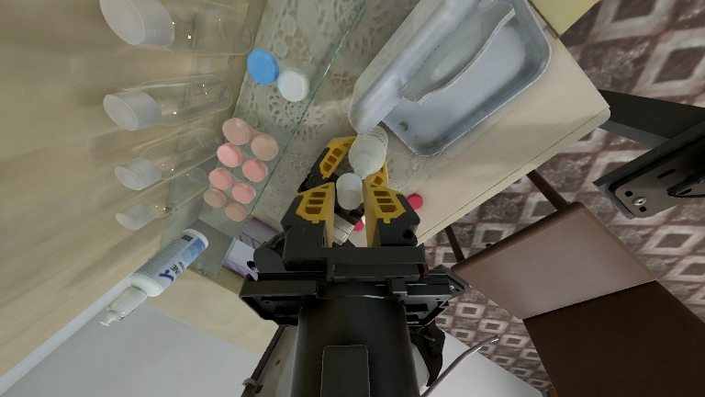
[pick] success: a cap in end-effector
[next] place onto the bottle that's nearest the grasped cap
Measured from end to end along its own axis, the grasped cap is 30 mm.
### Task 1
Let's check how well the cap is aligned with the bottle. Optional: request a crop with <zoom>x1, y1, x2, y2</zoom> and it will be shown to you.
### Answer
<zoom>310, 130, 410, 230</zoom>
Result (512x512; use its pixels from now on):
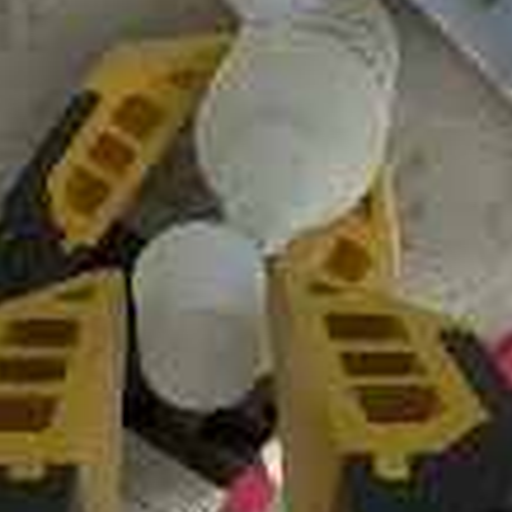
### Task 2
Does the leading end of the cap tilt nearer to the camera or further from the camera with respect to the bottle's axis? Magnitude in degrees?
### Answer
Further, 9 degrees
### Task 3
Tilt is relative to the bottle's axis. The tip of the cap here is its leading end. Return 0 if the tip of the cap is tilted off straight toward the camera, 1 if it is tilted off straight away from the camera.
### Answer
1
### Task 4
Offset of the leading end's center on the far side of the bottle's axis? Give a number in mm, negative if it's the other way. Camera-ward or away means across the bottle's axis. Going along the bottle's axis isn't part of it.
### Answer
4
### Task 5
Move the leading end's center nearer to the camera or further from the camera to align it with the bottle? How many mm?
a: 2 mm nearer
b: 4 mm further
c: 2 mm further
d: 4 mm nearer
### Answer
d
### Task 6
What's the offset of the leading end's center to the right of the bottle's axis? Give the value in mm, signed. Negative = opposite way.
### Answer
-7
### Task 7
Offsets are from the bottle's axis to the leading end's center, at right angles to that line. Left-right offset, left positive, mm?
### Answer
7 mm
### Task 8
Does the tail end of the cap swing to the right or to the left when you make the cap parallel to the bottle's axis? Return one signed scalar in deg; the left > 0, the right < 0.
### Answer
10
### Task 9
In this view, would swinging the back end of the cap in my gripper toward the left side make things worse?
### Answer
No
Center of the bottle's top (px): (253, 243)
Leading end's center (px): (198, 283)
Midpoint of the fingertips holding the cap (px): (201, 297)
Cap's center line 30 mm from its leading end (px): (202, 360)
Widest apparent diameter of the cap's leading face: 132 px
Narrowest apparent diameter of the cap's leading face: 120 px
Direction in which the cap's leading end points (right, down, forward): [-0.03, -0.48, 0.88]
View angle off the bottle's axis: 30 degrees
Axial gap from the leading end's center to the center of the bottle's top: 14 mm
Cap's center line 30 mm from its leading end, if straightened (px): (164, 375)
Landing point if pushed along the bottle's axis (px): (212, 248)
